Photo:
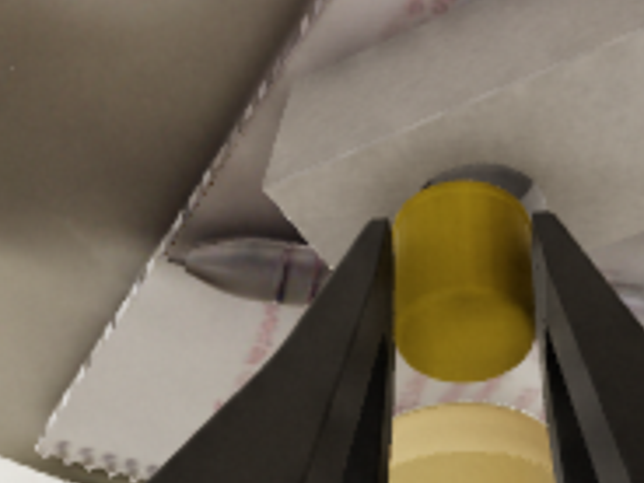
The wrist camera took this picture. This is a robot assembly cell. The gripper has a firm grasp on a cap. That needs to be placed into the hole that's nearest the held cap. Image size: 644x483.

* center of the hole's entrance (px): [478, 215]
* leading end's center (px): [462, 233]
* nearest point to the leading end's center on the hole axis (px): [481, 254]
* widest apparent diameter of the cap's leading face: 140 px
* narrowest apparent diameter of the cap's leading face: 103 px
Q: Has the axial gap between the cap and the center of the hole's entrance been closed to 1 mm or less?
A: no
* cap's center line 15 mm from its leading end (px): [464, 315]
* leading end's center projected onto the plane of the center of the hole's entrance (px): [460, 195]
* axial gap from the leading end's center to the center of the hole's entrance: 8.3 mm
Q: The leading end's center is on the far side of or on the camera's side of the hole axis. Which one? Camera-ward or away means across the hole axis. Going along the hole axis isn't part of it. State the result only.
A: camera's side
